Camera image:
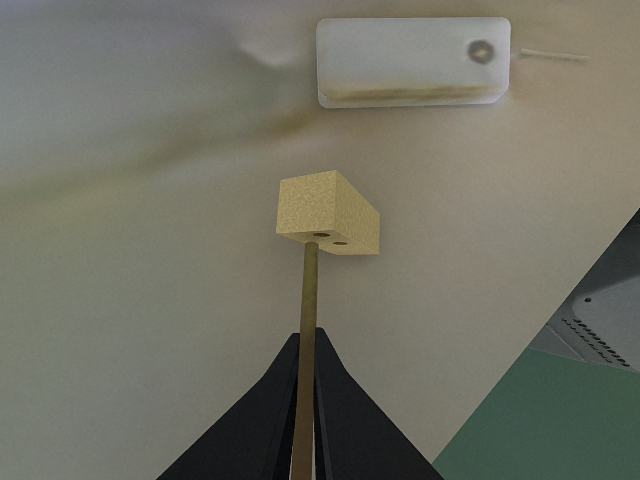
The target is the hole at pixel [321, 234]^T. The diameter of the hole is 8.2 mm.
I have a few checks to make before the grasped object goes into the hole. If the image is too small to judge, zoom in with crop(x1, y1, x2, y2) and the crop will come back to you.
crop(270, 210, 370, 310)
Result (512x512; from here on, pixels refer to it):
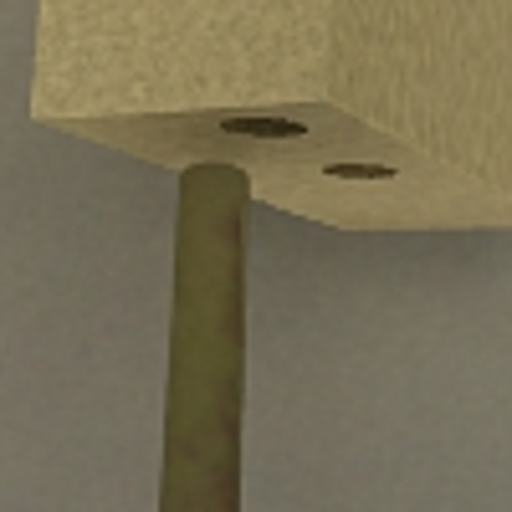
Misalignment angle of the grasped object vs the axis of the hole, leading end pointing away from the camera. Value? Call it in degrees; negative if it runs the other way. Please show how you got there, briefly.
If it were straight, the grasped object would be seen about 80° from end-on
It's seen about 61° from end-on
Its rear end leans 80 - 61 = 19° towards the camera, so its leading end points away from the camera
Final answer: 19
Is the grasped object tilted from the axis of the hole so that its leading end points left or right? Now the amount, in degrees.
Left, 1°
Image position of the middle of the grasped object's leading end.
[214, 177]
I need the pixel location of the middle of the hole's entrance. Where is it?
[263, 127]
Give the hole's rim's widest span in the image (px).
89 px
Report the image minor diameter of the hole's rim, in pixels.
19 px
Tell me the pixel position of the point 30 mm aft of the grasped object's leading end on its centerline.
[200, 481]
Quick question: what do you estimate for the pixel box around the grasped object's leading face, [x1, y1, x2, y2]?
[178, 159, 250, 194]
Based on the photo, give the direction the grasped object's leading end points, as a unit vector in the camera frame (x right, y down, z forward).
[0.02, -0.87, 0.49]
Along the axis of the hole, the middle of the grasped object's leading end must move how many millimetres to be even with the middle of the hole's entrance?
3.4 mm
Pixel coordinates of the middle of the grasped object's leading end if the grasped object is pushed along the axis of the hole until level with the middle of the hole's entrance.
[216, 143]
